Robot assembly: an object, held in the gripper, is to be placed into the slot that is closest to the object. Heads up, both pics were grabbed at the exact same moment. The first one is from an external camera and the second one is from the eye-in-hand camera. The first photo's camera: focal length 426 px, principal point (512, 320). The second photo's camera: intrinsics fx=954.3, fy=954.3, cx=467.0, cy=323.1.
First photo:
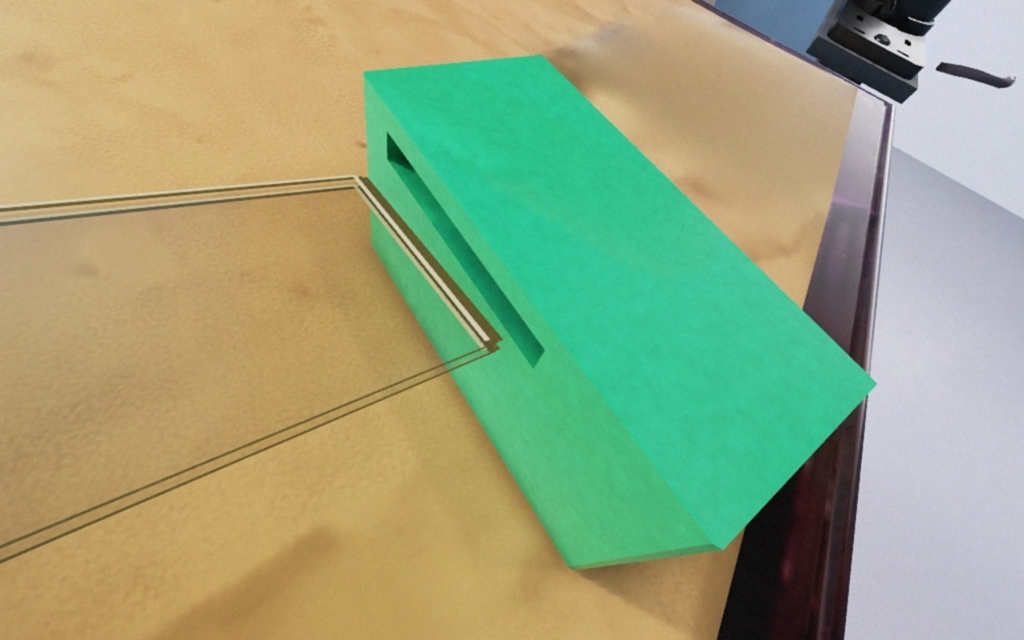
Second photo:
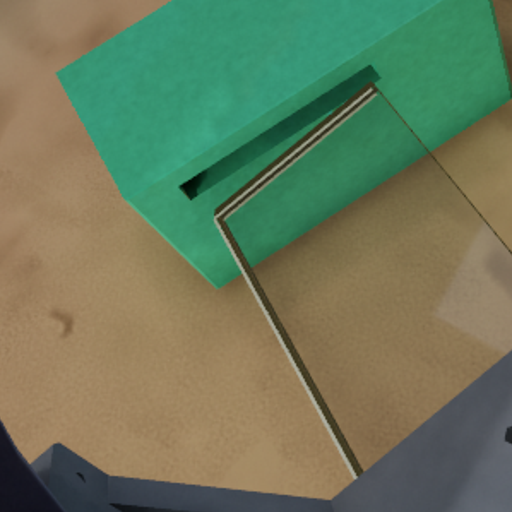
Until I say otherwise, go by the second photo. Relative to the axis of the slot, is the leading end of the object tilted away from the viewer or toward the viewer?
Away
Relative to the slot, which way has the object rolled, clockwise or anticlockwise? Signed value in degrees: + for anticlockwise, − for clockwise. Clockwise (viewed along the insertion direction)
11
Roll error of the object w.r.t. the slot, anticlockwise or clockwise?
Anticlockwise
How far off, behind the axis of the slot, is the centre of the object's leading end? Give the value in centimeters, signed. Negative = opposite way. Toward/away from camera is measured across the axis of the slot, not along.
0.02
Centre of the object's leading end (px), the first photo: (426, 248)
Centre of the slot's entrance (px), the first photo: (453, 239)
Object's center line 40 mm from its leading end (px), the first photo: (149, 308)
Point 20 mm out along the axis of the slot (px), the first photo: (348, 273)
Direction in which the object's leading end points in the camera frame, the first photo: [0.77, -0.28, 0.58]
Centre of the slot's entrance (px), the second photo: (281, 131)
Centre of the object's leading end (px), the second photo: (292, 147)
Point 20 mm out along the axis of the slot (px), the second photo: (319, 187)
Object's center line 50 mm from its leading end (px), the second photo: (384, 285)
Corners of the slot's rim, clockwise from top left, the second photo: (177, 186), (374, 61), (381, 78), (190, 200)
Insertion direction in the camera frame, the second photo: [-0.53, -0.75, 0.41]
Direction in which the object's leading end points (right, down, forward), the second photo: [-0.49, -0.69, 0.53]
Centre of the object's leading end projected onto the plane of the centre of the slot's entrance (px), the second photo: (281, 132)
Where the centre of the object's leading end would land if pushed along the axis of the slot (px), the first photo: (453, 240)
